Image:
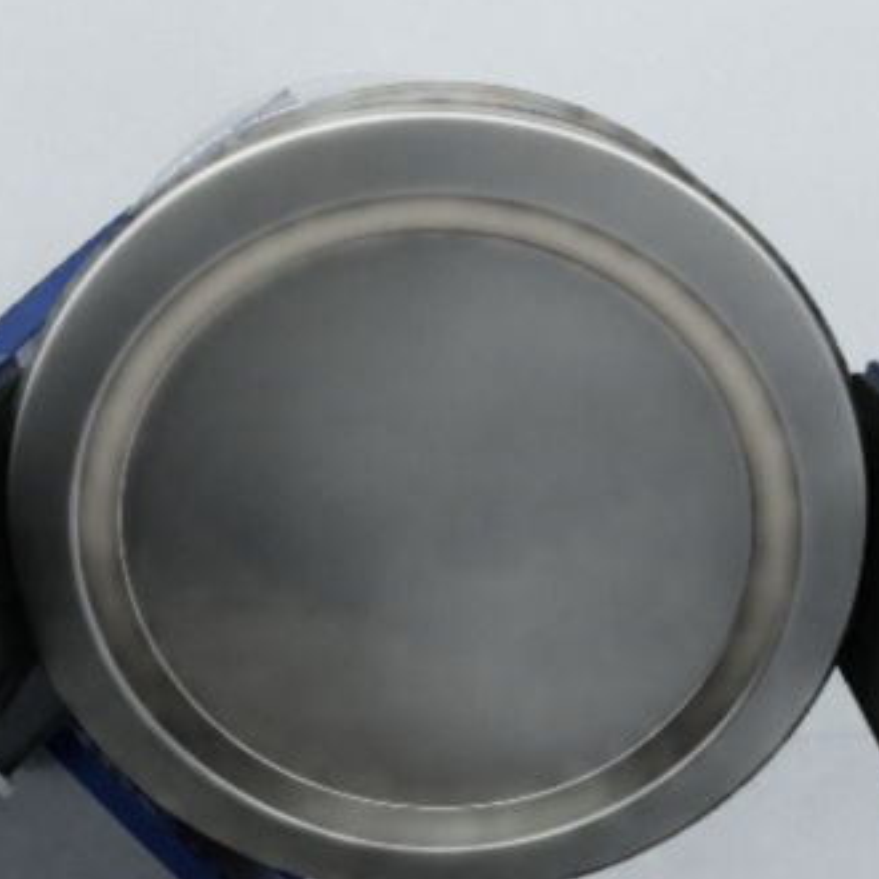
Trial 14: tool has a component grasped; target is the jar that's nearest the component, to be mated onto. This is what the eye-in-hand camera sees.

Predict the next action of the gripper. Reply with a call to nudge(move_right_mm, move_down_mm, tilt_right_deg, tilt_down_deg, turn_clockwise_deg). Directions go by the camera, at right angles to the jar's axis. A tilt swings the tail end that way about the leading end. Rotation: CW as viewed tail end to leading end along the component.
nudge(-10.5, -10.5, 1, -11, 0)

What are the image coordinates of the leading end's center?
(439, 478)

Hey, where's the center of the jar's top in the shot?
(344, 356)

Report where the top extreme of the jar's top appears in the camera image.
(343, 83)

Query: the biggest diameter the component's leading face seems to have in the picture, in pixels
746 px

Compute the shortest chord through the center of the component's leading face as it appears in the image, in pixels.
695 px

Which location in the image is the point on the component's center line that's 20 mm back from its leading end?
(433, 575)

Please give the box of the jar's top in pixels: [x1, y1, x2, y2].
[85, 85, 621, 619]

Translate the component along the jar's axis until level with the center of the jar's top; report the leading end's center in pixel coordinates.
(440, 450)
